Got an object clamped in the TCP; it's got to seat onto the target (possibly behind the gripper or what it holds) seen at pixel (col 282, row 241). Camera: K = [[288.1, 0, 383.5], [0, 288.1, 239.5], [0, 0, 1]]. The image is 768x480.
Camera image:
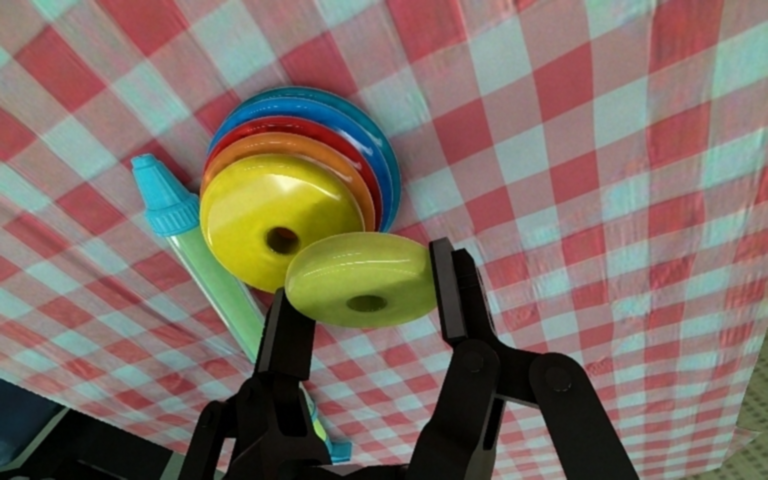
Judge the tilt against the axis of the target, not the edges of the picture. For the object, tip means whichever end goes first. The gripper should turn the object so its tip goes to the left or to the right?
So the tip goes to the right.
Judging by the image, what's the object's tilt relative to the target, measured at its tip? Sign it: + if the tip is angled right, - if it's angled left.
-7°
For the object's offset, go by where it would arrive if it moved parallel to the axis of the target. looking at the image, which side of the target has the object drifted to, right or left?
right
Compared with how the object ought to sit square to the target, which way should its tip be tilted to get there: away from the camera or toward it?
Away from the camera
